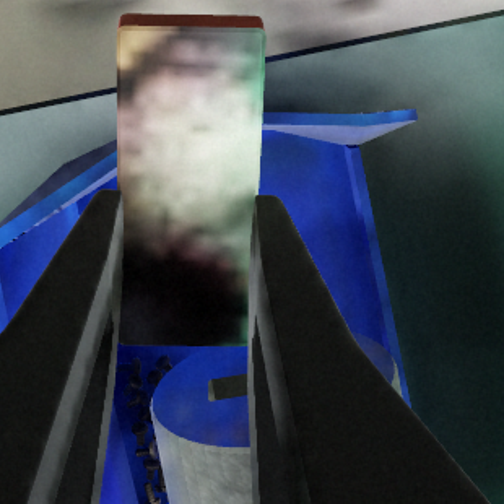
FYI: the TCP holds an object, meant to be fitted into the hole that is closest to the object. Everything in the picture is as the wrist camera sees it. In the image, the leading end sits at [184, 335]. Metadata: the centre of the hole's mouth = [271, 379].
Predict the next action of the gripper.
Swing the object's tail end 11° to the left and 13° away from the viewer, pivoting on its leading end. Shift the object 11.4 mm to the right and 8.2 mm away from the viewer. Then push it straight in.
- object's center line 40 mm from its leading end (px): [190, 72]
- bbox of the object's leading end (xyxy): [117, 321, 251, 349]
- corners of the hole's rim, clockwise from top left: [207, 380], [332, 358], [338, 379], [208, 401]
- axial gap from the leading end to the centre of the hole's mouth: 13.1 mm
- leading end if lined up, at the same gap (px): [256, 298]
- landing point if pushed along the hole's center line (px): [201, 421]
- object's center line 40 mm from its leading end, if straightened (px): [130, 61]
